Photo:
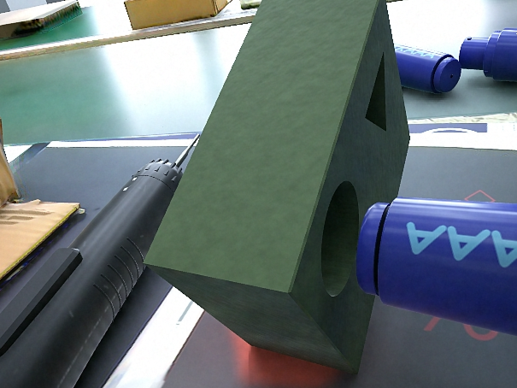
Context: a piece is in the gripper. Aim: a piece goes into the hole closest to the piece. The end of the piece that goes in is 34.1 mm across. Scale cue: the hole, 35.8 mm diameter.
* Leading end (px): [365, 246]
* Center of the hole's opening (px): [341, 238]
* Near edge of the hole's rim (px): [322, 235]
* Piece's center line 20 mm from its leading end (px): [435, 256]
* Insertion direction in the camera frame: [-0.87, -0.09, 0.49]
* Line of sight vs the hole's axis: 73°

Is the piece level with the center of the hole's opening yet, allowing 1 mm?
No
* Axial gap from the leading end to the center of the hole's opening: 7 mm
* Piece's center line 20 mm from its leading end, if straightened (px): [435, 256]
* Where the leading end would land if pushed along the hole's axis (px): [342, 243]
